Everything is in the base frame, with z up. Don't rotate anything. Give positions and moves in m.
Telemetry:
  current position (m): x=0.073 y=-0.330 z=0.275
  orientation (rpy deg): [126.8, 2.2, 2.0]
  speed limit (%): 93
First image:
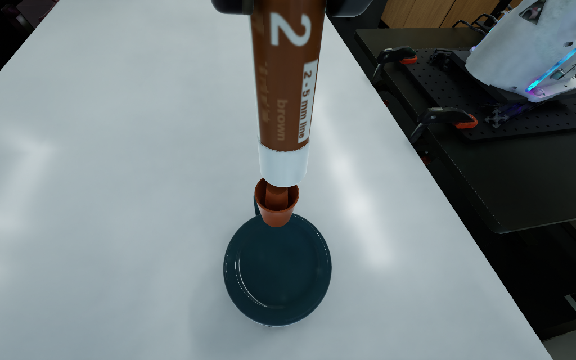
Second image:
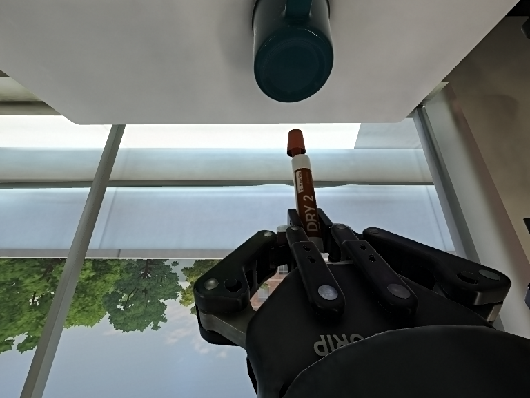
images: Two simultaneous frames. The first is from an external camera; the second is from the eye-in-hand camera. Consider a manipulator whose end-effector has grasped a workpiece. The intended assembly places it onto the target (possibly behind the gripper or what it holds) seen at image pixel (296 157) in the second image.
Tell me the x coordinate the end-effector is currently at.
0.073 m
